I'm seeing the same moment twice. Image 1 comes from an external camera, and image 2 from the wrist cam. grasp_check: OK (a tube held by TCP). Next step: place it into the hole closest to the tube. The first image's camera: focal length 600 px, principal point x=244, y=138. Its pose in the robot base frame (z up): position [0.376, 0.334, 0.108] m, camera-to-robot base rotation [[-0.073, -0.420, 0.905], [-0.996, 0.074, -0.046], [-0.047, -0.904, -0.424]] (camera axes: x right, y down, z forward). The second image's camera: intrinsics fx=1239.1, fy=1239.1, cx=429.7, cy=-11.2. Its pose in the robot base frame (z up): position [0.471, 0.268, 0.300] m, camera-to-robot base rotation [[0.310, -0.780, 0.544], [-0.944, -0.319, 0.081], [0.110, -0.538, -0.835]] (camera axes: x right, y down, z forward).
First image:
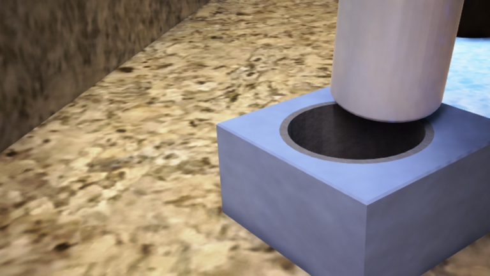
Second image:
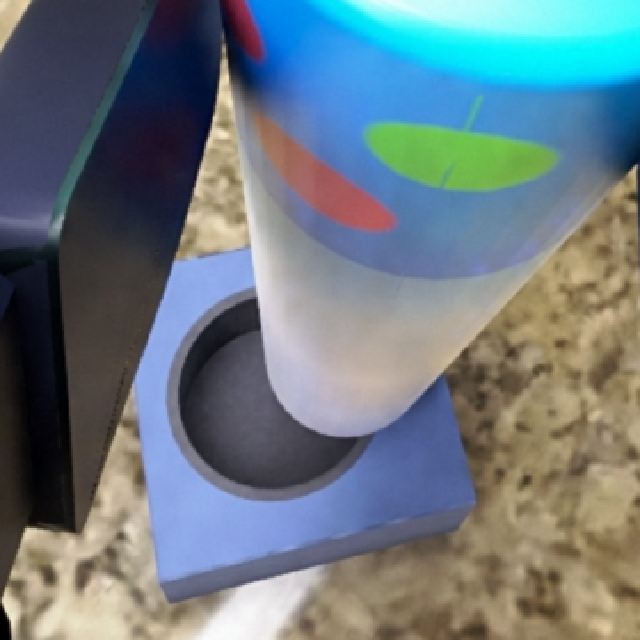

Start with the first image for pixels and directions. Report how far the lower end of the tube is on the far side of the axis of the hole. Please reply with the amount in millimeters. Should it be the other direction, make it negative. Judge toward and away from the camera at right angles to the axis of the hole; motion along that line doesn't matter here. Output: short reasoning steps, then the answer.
The first image: leading end at x=384, y=95, hole at x=355, y=128
The second image: leading end at x=347, y=351, hole at x=276, y=387
Let g be the gap along the axis, d the offset away from the first image's camera, and s the offset to the right in the first image
s ≈ 8.4 mm
In the first image it looks 10.6 mm out along the axis: 0.91 g + 0.41 d - 0.01 s = 10.6
In the second image it looks 7.1 mm out along the axis: 0.26 g + 0.78 d - 0.57 s = 7.1
Solving: g = 5.7 mm, d = 13.3 mm
=> 13.3
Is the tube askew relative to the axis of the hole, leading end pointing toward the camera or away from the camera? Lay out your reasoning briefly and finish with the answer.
Leading end at x=384, y=95
20 mm back along its center line: x=393, y=36
If it were straight, that would be at x=388, y=32
The difference has a component of 2.6 px toward the camera
At about 0.92 px/mm, that's 2.6 / 0.92 = 2.8 mm
Its upper end leans asin(2.8 / 20) = 8° that way, so its leading end points away from the camera
=> Away
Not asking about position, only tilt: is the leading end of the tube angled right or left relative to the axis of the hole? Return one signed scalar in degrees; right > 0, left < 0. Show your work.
Leading end at x=384, y=95
20 mm back along its center line: x=393, y=36
If it were straight, that would be at x=388, y=32
The difference has a component of 4.9 px right
At about 3.47 px/mm, that's 4.9 / 3.47 = 1.4 mm
Its upper end leans asin(1.4 / 20) = 4° that way, so its leading end points left
=> -4
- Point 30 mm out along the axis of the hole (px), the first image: x=358, y=30
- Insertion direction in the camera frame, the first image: [0.05, 0.90, 0.42]
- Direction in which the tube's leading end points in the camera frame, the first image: [0.01, 0.83, 0.56]
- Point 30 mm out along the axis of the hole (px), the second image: x=277, y=344
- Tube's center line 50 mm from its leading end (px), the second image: x=355, y=313
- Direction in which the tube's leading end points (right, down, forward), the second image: [-0.09, 0.40, 0.91]
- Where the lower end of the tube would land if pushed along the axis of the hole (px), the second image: x=346, y=358
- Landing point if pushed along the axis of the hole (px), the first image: x=383, y=112
